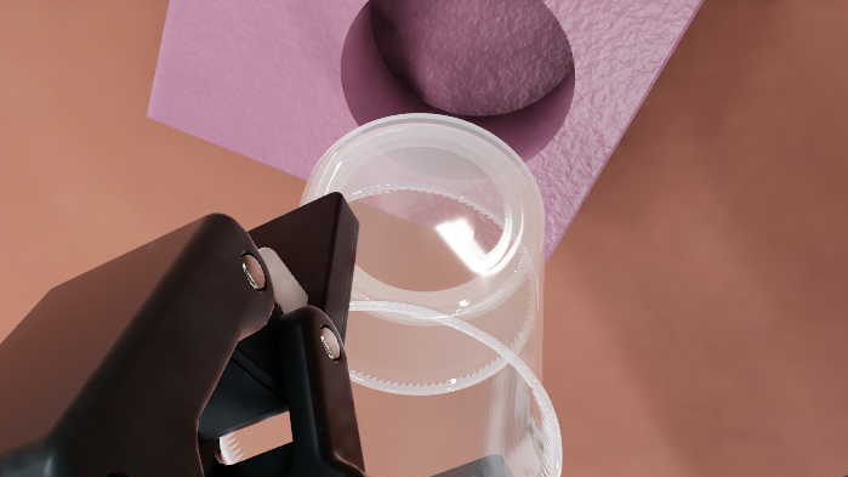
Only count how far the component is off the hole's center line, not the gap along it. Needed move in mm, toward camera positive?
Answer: 16 mm
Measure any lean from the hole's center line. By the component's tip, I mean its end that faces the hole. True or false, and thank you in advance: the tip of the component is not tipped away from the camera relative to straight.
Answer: False
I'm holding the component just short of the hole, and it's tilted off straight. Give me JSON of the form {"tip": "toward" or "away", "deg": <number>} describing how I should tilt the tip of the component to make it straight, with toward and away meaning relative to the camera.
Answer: {"tip": "toward", "deg": 5}
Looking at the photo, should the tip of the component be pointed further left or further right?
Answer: It should be pointed further right.
